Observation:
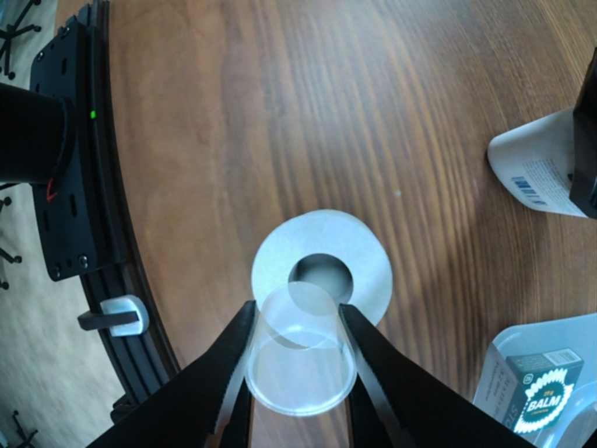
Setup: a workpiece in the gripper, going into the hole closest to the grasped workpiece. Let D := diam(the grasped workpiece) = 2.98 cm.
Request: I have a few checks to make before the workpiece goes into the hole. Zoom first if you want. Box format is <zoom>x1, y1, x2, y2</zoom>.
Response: <zoom>200, 230, 400, 430</zoom>
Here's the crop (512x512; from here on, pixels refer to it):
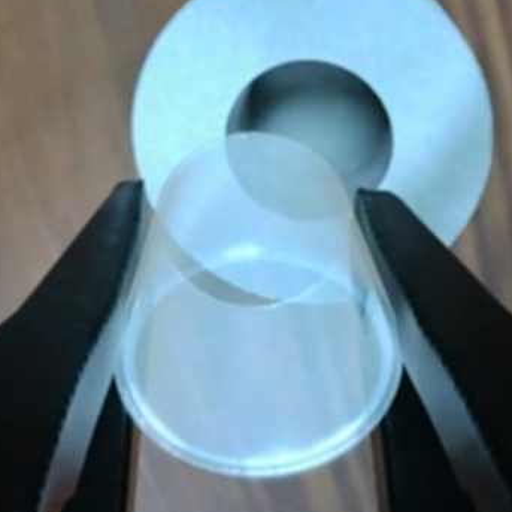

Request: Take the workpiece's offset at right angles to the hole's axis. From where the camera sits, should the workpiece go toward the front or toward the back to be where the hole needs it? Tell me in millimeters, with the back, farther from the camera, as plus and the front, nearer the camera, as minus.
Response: -7.4 mm

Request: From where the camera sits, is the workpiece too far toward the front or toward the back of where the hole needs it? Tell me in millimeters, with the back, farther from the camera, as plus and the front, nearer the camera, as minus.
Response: +7.4 mm

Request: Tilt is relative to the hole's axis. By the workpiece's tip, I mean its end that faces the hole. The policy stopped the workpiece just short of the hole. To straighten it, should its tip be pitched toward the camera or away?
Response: Its tip should be pitched toward the camera.

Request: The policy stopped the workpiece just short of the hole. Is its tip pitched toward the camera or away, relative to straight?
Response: Its tip is pitched away from the camera.

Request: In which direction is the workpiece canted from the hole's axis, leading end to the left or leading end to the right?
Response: left
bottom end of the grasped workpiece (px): (253, 225)
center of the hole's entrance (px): (308, 142)
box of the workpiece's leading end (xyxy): [155, 131, 350, 310]
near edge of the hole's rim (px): (336, 64)
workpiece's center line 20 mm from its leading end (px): (255, 282)
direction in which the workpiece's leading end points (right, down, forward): [-0.01, -0.07, 1.00]
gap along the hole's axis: 25.5 mm
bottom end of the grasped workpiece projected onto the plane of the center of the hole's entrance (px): (275, 171)
